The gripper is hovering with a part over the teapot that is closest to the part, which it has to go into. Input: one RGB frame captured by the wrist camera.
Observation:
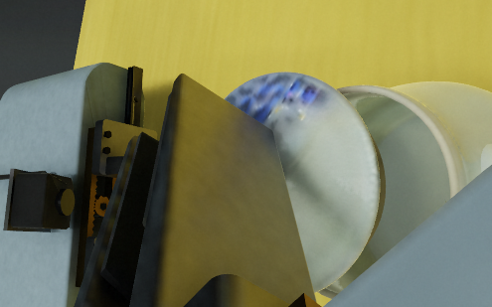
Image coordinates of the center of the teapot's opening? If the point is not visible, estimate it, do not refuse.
(345, 190)
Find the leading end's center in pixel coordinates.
(302, 183)
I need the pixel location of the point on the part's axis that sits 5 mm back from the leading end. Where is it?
(293, 183)
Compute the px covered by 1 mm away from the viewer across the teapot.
3.1
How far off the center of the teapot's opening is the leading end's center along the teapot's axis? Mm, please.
2.8 mm
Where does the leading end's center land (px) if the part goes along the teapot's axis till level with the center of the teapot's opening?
(308, 184)
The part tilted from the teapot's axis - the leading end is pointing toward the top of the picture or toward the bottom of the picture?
Up
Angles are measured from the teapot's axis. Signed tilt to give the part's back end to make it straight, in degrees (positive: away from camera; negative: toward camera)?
+5°
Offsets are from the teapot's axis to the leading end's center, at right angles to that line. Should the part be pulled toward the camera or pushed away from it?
pulled
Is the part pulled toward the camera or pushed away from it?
pushed
